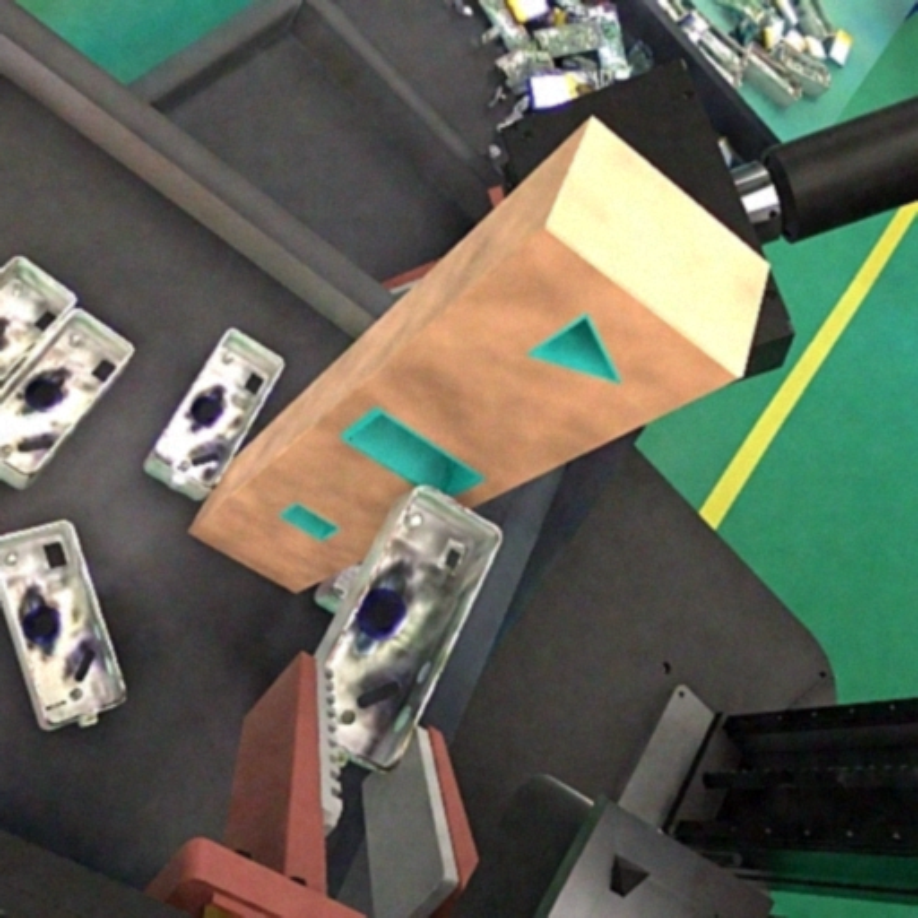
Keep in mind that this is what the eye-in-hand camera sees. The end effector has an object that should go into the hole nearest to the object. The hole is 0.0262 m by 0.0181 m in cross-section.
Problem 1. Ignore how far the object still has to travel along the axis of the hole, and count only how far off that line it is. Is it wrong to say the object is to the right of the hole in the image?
No
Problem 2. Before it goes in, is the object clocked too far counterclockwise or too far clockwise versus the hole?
counterclockwise
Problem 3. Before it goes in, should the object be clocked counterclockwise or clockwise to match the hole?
clockwise
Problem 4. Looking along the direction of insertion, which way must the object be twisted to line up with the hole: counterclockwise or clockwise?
clockwise
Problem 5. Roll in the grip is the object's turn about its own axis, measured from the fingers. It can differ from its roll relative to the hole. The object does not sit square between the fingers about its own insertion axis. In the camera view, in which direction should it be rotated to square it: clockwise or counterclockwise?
Clockwise
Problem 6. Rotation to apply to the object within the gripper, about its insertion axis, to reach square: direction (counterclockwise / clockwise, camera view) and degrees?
clockwise, 9°
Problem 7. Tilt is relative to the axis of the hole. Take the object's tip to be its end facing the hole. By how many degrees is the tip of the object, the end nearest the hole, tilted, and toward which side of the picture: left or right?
4° to the right
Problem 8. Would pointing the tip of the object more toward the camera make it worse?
Yes
